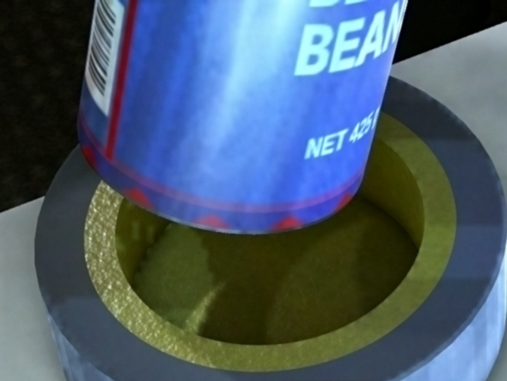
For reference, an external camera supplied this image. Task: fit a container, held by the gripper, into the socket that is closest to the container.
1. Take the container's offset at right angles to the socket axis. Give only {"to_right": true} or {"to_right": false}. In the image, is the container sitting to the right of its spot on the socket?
{"to_right": false}
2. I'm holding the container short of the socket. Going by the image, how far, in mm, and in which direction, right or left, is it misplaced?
9.5 mm, left
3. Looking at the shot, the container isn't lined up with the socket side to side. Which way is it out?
Left
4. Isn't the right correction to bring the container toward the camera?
Yes
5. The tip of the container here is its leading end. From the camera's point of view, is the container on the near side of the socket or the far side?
The far side.
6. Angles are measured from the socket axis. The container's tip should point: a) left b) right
b
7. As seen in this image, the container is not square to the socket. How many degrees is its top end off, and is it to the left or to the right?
16 degrees, to the right
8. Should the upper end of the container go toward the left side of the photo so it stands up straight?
Yes
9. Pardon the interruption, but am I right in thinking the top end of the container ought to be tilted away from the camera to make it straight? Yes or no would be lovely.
No
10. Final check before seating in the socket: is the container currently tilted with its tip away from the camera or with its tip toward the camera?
It is tilted with its tip 11° toward the camera.
